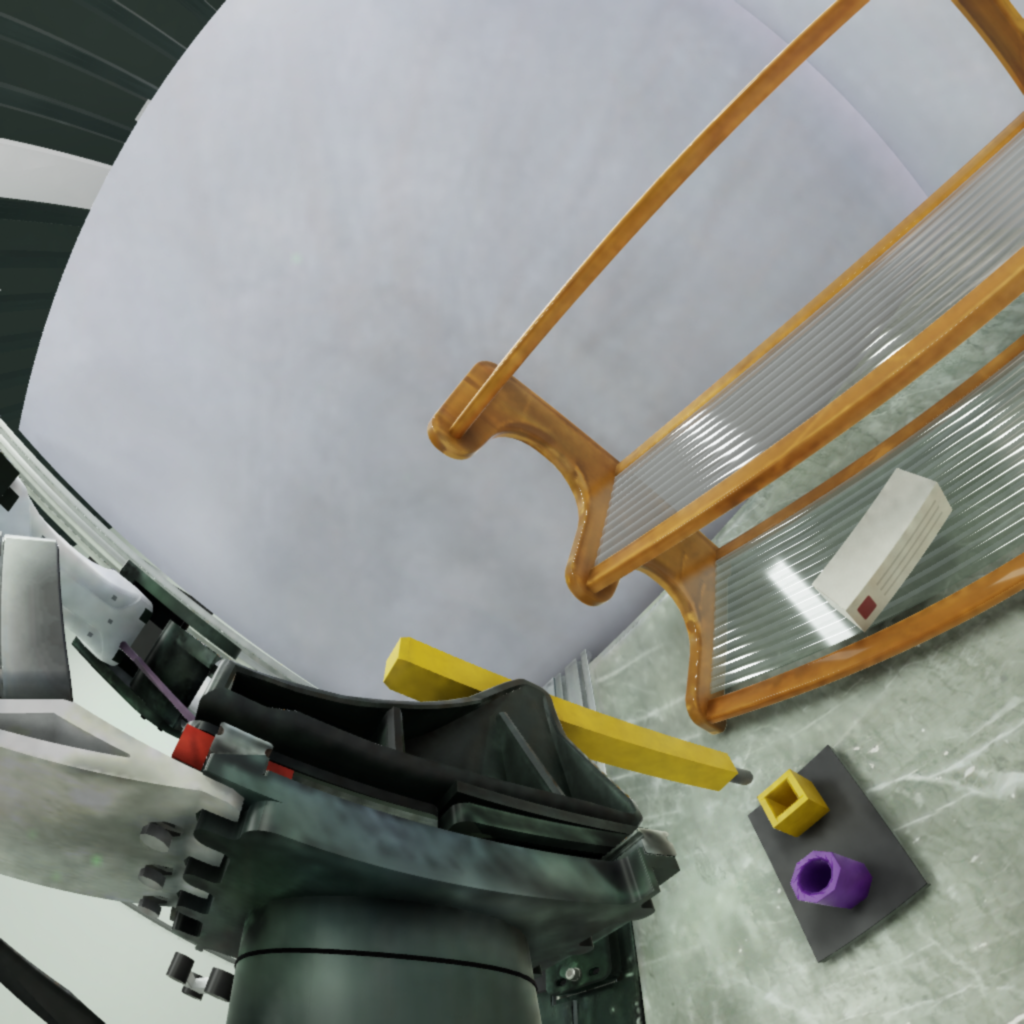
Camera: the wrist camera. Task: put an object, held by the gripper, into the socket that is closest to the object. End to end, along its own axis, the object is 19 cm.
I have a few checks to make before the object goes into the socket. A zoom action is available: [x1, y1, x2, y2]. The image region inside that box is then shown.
[690, 720, 820, 850]
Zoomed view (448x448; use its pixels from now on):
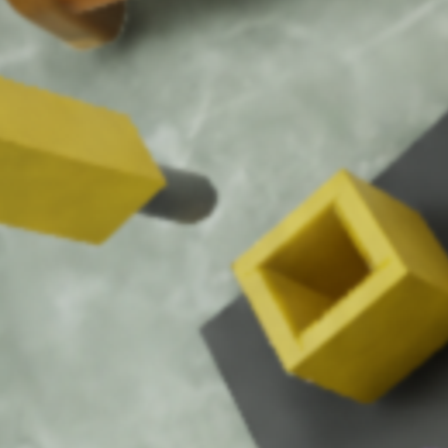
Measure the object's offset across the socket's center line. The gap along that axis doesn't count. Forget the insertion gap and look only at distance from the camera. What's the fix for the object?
Move it away from the camera.
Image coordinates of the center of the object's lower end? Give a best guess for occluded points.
[203, 201]
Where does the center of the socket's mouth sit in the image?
[316, 269]
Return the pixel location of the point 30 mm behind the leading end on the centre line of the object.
[79, 171]
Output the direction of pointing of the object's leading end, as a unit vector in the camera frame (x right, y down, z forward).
[0.85, 0.45, 0.28]
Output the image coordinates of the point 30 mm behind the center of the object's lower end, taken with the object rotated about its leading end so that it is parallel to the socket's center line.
[89, 140]
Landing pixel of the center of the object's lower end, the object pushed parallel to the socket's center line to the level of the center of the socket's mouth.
[335, 270]
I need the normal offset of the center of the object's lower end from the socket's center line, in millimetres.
4.1 mm
